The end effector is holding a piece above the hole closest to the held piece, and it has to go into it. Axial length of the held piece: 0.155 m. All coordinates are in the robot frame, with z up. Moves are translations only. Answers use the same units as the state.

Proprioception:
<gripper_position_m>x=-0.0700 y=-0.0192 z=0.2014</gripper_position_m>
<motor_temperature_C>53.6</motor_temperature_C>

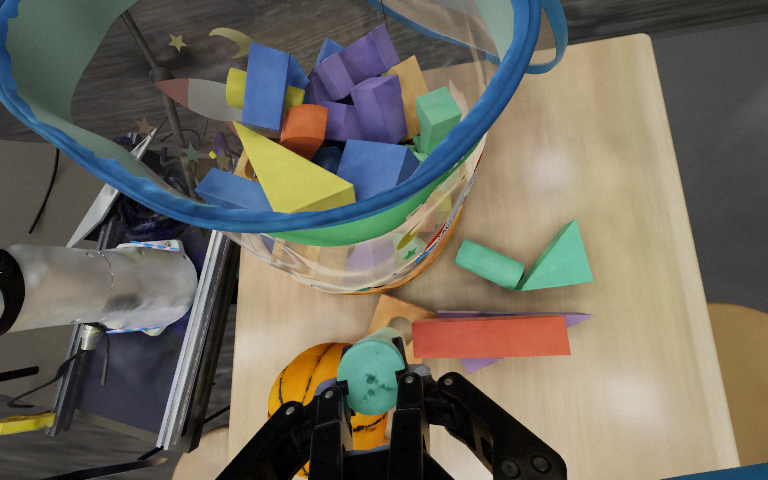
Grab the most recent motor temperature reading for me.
53.6 C

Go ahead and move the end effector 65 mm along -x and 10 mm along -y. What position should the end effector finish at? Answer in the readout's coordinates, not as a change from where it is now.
x=-0.1350 y=-0.0292 z=0.2014
